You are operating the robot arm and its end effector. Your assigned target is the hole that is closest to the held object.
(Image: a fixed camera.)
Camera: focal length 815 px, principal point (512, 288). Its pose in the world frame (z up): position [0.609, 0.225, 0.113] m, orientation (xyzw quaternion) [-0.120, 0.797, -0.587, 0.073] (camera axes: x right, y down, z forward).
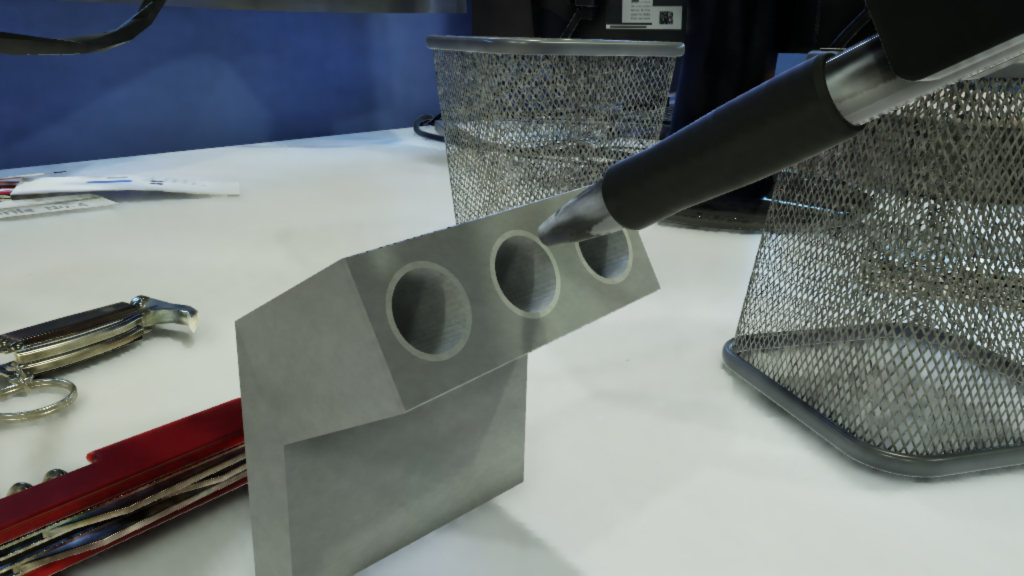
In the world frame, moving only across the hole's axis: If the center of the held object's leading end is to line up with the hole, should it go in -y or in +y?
+y

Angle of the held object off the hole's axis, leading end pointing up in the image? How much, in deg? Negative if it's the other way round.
-1

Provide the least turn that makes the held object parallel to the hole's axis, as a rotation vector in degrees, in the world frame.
[0, 0, 0]

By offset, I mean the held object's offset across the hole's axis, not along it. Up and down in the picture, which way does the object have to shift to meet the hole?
Down

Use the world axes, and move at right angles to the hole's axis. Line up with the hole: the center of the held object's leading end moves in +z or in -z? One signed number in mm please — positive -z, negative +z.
+4.6

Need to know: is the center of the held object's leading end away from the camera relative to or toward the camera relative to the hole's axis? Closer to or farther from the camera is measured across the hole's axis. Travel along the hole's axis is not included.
away

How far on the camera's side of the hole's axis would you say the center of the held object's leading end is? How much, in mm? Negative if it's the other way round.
-3.3

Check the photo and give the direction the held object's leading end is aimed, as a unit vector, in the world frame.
[0.76, -0.43, -0.49]

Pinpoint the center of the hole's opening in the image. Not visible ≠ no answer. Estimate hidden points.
(526, 273)

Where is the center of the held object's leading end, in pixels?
(546, 235)

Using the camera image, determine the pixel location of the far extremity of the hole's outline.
(551, 262)

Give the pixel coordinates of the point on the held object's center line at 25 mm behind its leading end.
(652, 185)

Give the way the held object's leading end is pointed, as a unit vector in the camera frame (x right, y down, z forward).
[-0.63, 0.26, 0.73]

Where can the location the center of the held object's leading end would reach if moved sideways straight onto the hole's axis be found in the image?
(545, 265)

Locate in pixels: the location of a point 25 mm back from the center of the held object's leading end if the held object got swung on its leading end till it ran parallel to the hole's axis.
(653, 186)

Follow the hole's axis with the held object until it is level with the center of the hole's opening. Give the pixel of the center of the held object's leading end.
(527, 243)
